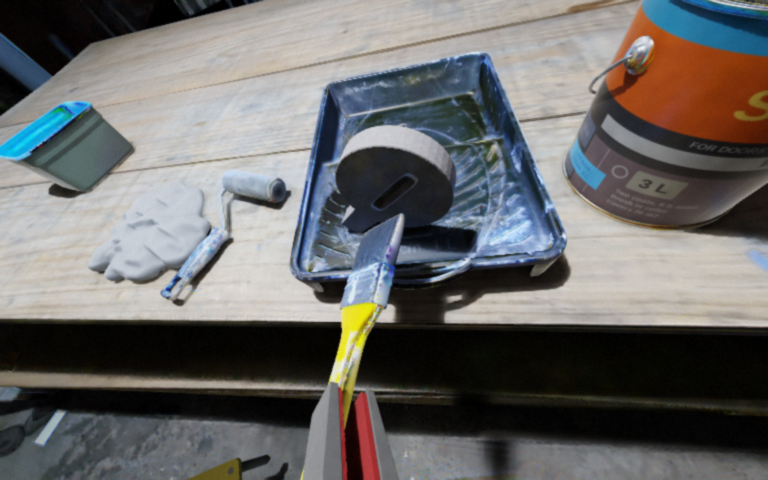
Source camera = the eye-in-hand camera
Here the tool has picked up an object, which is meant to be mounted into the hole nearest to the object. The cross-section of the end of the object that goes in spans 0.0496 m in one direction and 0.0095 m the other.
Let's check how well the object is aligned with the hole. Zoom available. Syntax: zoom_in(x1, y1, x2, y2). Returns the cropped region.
zoom_in(170, 80, 530, 440)
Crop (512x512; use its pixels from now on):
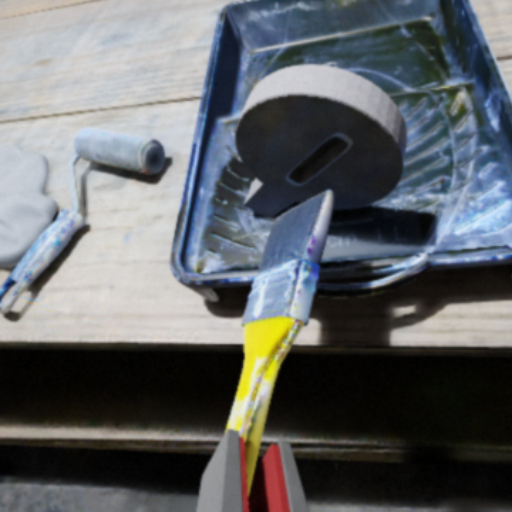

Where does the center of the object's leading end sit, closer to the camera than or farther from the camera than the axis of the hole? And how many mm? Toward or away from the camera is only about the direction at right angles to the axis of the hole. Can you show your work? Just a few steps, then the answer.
Leading end at [303, 205], hole at [315, 162]
Gap along the axis ≈ 24.1 mm
Pushed straight in, it lands at [312, 171]
Its miss has a component of 9.3 px farther from the camera
Scale that way ≈ 1.08 px/mm
Offset = 9.3 / 1.08 = 8.6 mm
Final answer: 8.6 mm farther

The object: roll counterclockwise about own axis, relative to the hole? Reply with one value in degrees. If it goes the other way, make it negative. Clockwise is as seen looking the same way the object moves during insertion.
-7

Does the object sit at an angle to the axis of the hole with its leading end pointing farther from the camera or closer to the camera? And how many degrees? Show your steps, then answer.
If it were straight, the object would be seen about 59° from end-on
It's seen about 58° from end-on
Its back end leans 59 - 58 = 1° closer to the camera, so its leading end points farther from the camera
Final answer: 1 deg farther

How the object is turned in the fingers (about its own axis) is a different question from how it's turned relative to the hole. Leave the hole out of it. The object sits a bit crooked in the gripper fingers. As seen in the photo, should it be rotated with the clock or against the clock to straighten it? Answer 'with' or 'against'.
against

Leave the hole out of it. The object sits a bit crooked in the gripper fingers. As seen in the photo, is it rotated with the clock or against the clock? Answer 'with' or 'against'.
with

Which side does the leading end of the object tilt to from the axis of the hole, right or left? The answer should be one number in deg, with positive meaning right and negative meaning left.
-1
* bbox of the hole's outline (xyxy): [288, 136, 348, 183]
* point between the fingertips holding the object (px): [247, 468]
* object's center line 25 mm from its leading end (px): [292, 245]
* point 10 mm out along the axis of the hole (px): [311, 176]
